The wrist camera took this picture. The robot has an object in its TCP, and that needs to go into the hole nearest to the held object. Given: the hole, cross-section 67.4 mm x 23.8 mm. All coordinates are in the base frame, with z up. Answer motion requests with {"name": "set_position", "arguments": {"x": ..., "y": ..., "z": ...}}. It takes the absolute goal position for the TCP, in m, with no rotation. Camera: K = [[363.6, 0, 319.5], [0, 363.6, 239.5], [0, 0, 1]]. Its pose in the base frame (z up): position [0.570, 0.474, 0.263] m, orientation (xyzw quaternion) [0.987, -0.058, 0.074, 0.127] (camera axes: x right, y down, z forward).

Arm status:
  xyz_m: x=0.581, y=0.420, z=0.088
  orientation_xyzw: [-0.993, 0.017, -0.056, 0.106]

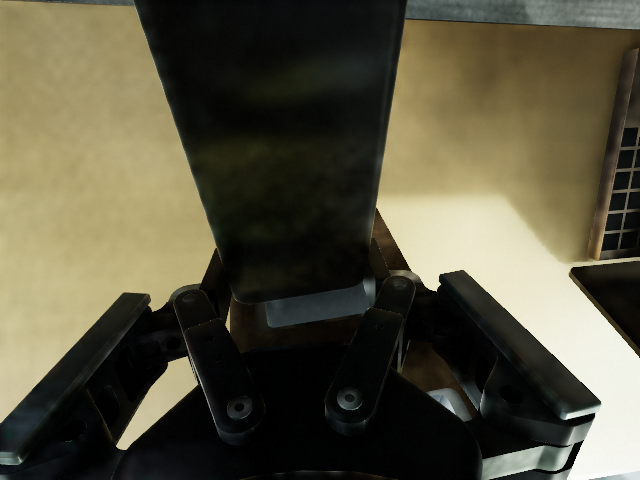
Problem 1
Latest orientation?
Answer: [-0.993, 0.017, -0.056, 0.106]
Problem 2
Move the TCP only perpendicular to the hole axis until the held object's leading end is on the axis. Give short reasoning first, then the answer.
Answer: Now at x=0.581, y=0.420, z=0.088
Move by x=0.016, y=-0.004, z=0.008
x: 0.581 + 0.016 = 0.597
y: 0.420 - 0.004 = 0.416
z: 0.088 + 0.008 = 0.096
Answer: {"name": "set_position", "arguments": {"x": 0.597, "y": 0.416, "z": 0.096}}
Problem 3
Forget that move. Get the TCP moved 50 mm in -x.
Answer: {"name": "set_position", "arguments": {"x": 0.531, "y": 0.420, "z": 0.088}}
